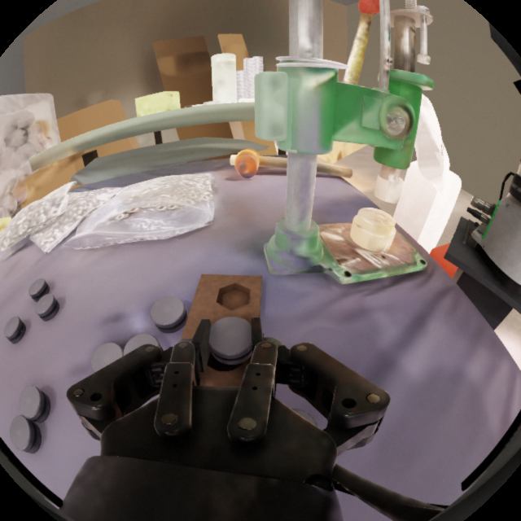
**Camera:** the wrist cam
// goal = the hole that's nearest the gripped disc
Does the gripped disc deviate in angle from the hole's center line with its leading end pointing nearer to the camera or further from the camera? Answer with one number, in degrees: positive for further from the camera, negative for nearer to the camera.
-3
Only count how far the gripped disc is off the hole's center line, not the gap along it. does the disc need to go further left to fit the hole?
yes
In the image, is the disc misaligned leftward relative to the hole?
No
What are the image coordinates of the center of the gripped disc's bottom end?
(232, 346)
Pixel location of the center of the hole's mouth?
(224, 351)
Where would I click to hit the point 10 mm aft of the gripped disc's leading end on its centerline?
(231, 338)
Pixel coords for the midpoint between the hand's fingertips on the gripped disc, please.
(231, 330)
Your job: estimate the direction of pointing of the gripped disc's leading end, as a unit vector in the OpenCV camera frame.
[0.00, 0.81, 0.59]
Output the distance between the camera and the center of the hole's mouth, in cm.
18.0 cm
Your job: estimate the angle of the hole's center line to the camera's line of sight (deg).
29
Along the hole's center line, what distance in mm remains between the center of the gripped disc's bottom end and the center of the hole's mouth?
3.8 mm
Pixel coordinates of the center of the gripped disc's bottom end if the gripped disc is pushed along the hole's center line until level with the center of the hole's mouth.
(233, 348)
